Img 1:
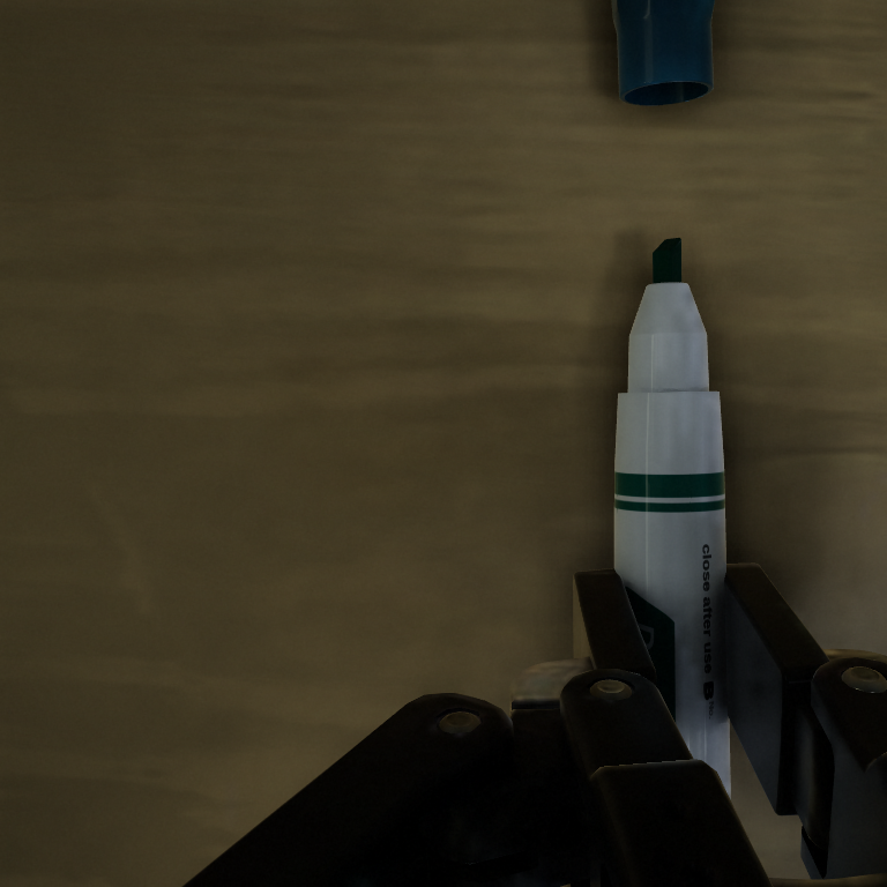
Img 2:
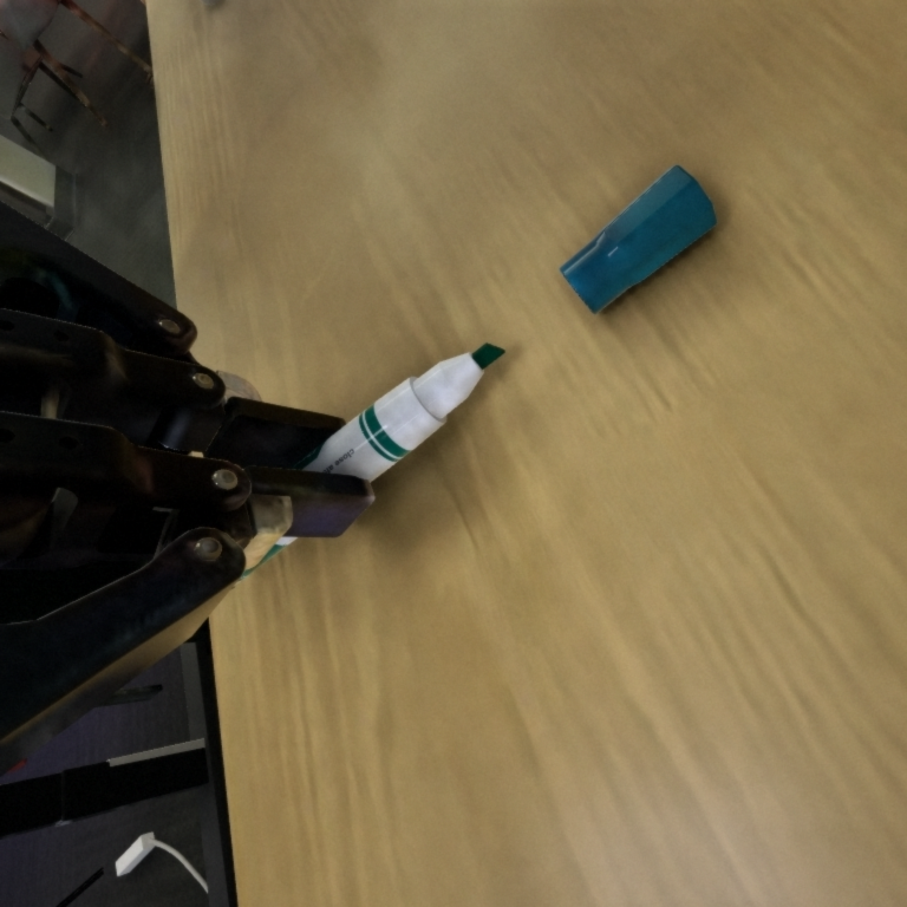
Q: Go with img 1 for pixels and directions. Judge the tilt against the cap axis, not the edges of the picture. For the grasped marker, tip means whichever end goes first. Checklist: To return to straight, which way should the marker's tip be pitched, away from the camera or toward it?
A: The tip should be pitched 2° toward the camera.

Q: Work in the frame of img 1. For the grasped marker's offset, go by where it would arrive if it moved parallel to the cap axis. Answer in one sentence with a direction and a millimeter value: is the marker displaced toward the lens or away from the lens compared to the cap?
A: It is displaced 1.6 mm toward the lens.

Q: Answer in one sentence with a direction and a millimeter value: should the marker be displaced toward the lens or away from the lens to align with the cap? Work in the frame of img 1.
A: It should be displaced 1.6 mm away from the lens.

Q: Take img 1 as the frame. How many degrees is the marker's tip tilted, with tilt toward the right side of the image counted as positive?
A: 2°
